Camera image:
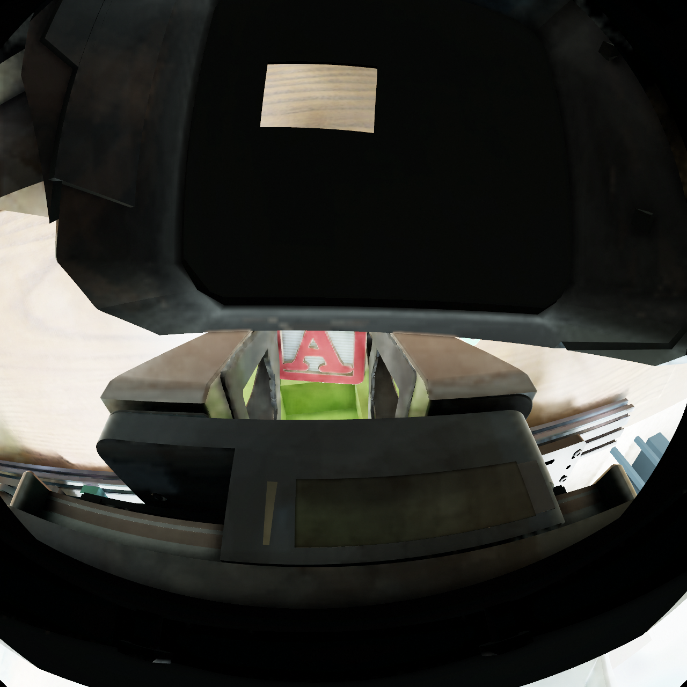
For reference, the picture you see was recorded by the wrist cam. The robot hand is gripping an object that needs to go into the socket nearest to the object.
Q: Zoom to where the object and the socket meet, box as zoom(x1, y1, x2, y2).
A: zoom(210, 300, 420, 510)
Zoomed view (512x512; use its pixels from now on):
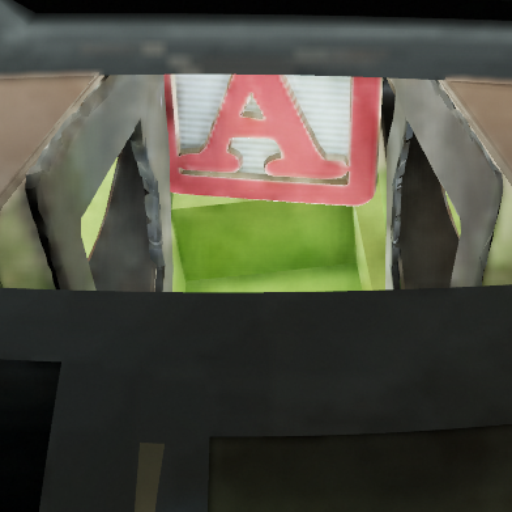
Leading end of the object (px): [279, 142]
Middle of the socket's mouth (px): [262, 260]
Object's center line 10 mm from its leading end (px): [278, 83]
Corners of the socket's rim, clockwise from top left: [169, 209], [351, 189], [378, 320], [154, 343]
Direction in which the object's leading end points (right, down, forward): [-0.01, 0.87, 0.49]
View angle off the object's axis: 58 degrees
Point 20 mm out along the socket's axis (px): [246, 161]
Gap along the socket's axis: 23.9 mm
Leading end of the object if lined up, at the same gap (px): [243, 139]
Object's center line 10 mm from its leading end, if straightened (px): [272, 83]
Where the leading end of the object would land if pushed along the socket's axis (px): [295, 264]
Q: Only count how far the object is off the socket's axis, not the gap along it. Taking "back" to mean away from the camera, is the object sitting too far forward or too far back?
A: too far forward
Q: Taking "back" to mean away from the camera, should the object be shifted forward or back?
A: back
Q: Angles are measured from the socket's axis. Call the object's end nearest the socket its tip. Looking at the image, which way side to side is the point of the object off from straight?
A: Left
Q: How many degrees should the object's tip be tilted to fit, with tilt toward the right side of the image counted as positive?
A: 5°
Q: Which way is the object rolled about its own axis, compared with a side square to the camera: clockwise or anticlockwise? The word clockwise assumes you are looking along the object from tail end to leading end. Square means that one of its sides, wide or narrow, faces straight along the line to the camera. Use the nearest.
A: Clockwise
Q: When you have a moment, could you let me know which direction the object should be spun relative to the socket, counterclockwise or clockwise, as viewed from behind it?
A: Counterclockwise
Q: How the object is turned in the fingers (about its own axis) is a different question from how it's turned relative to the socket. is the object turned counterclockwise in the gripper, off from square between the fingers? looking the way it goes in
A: no
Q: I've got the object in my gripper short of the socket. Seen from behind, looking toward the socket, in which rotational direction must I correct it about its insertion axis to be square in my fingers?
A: Counter-clockwise
